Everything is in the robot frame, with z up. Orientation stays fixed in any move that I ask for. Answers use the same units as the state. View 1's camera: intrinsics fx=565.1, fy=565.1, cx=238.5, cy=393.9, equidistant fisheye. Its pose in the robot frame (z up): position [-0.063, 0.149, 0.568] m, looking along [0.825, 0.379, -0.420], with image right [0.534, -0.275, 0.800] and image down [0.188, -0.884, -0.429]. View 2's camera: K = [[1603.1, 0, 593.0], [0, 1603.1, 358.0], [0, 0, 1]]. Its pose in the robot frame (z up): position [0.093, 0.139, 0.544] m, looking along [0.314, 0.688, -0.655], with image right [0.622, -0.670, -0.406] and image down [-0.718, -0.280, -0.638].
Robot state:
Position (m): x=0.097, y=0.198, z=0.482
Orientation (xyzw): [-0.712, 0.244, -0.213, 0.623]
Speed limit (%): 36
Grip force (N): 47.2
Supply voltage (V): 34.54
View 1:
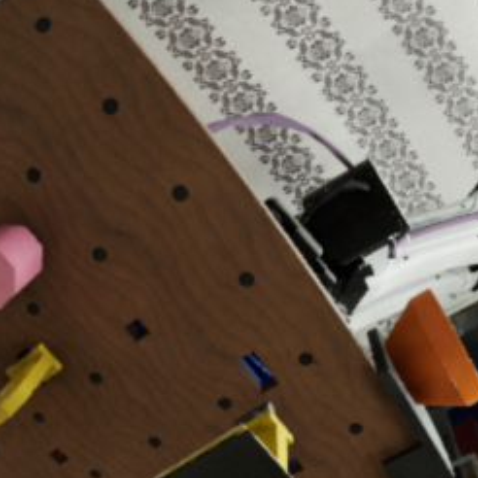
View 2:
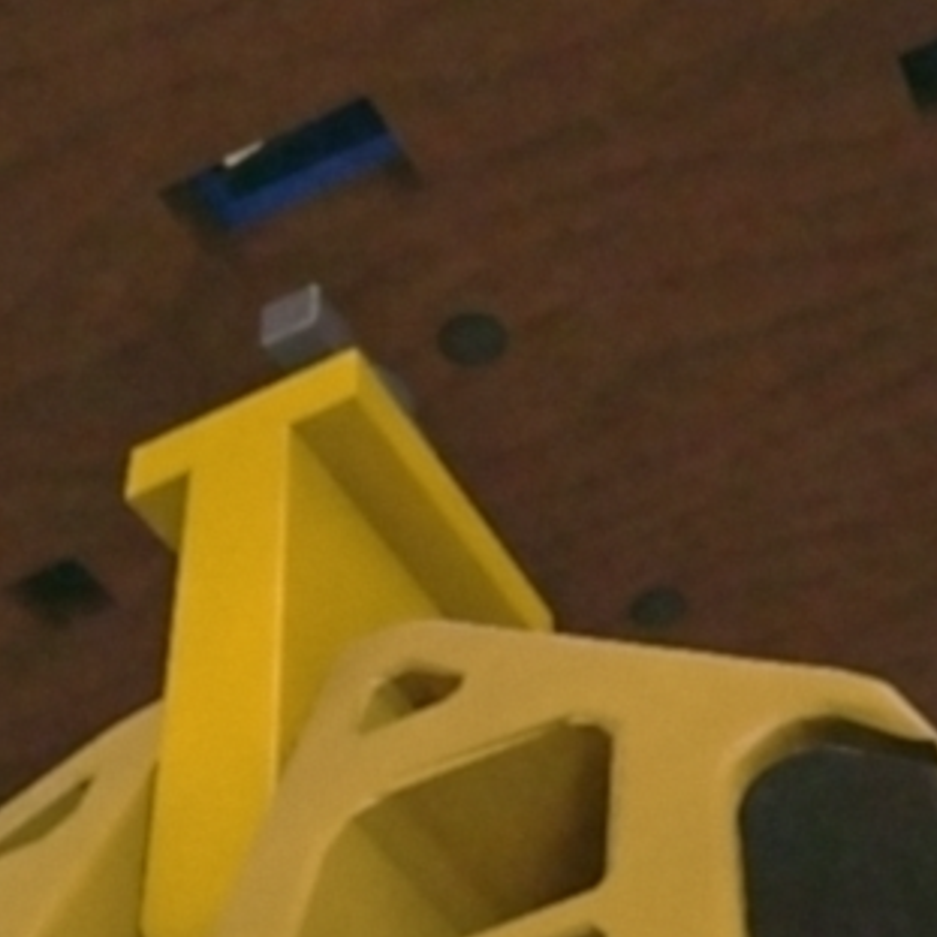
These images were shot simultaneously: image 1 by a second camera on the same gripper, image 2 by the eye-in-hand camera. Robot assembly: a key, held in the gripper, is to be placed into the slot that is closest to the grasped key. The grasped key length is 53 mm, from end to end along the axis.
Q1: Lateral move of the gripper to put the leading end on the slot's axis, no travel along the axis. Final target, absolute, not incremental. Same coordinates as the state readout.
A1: x=0.094, y=0.201, z=0.484
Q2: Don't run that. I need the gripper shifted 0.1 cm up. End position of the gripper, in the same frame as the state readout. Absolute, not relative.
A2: x=0.097, y=0.198, z=0.483
